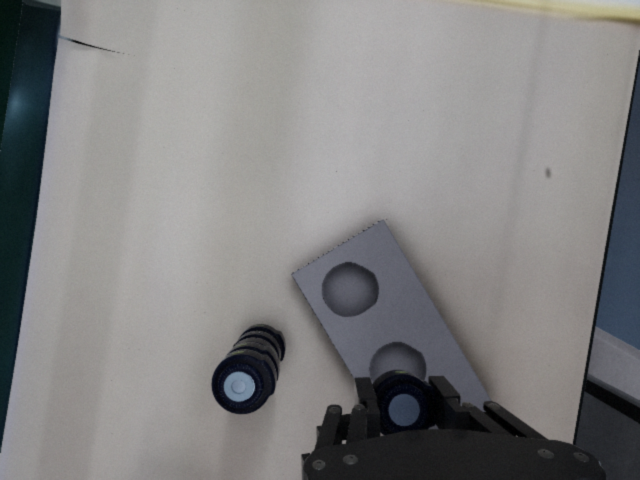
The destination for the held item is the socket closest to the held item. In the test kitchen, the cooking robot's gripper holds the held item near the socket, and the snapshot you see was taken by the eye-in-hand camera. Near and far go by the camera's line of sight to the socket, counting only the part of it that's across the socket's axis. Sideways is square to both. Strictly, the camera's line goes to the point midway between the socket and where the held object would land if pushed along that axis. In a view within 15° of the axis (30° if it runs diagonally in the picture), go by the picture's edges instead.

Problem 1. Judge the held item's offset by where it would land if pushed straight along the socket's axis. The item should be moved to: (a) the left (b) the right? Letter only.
b

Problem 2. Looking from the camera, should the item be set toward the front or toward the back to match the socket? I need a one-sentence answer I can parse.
It should be set toward the back.

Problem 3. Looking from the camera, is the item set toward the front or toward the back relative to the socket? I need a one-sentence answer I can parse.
It is set toward the front.

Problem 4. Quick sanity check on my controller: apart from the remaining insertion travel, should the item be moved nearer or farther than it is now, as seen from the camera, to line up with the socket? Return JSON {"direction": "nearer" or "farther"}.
{"direction": "farther"}
